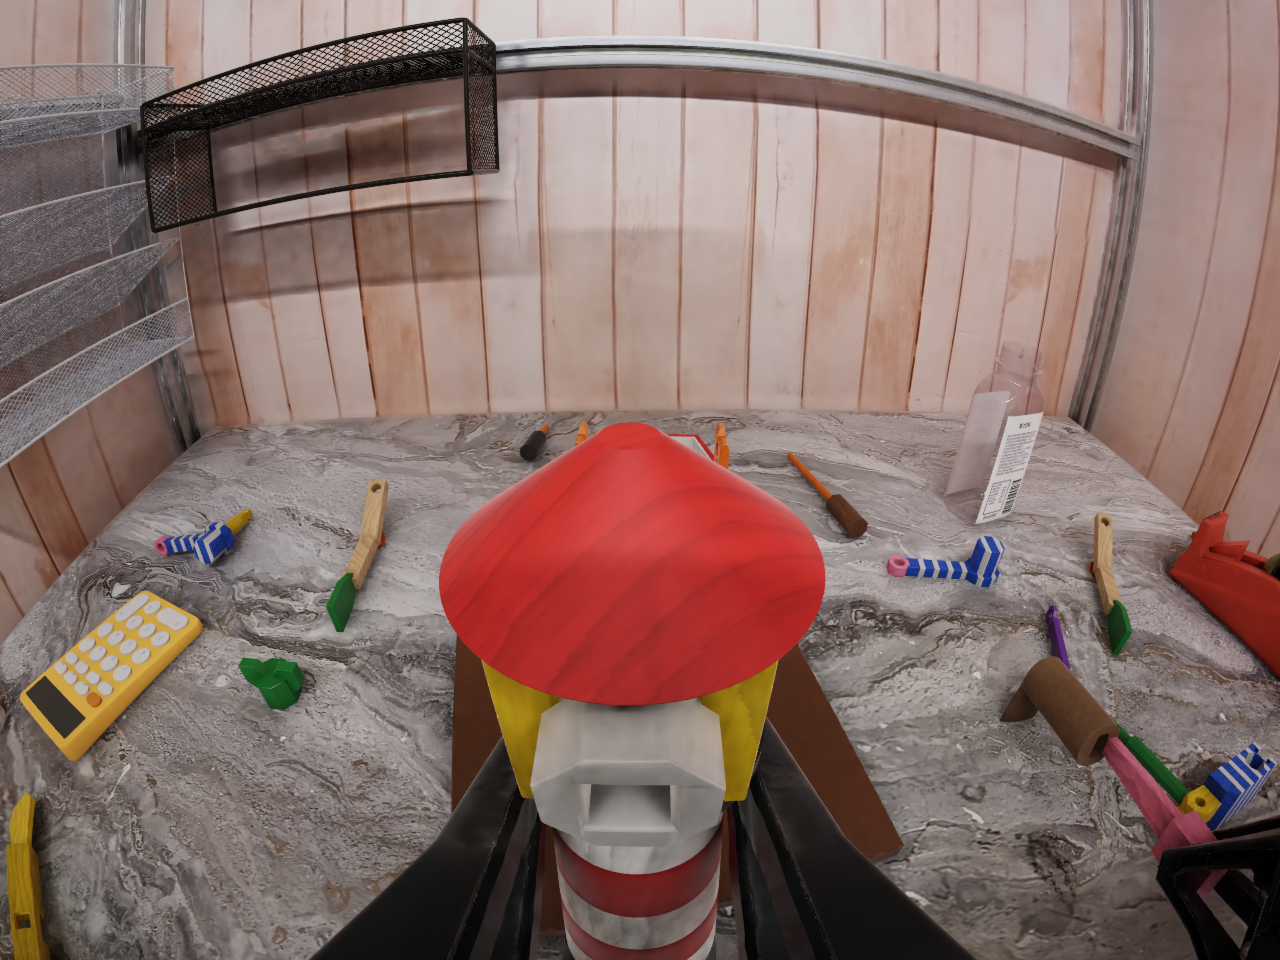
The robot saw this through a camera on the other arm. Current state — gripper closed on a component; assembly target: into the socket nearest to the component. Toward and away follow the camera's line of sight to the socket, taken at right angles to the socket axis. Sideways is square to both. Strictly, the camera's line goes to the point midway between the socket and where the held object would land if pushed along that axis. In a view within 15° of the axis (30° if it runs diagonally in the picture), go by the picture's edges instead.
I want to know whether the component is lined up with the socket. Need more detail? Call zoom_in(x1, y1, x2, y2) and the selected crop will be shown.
zoom_in(1070, 720, 1170, 820)
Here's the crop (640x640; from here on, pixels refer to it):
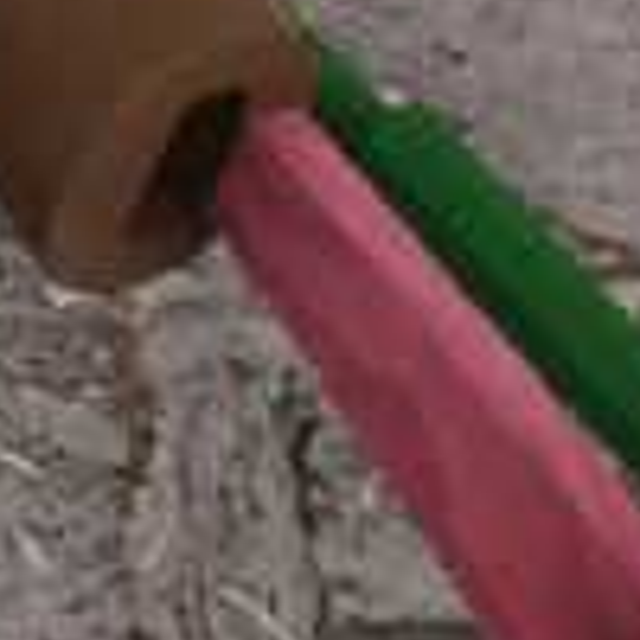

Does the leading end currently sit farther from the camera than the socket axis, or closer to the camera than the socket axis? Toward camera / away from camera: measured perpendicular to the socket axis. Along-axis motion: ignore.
farther

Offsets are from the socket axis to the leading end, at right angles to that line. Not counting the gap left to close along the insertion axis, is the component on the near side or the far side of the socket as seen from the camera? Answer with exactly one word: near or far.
far

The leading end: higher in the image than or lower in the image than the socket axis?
higher

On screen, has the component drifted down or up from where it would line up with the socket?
Up

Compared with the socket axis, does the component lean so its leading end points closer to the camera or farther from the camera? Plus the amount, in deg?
1.7° farther

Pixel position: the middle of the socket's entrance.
(185, 166)

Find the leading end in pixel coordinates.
(248, 155)

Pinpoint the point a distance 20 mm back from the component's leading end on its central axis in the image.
(380, 326)

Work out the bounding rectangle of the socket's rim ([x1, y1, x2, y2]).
[114, 83, 256, 248]

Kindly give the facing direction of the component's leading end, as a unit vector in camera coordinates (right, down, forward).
[0.06, -0.30, 0.95]

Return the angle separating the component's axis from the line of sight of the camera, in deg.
58.8

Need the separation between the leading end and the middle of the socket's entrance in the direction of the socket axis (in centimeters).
0.03

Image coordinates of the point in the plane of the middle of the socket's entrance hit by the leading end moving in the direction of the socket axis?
(246, 152)

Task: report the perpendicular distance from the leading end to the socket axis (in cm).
0.67
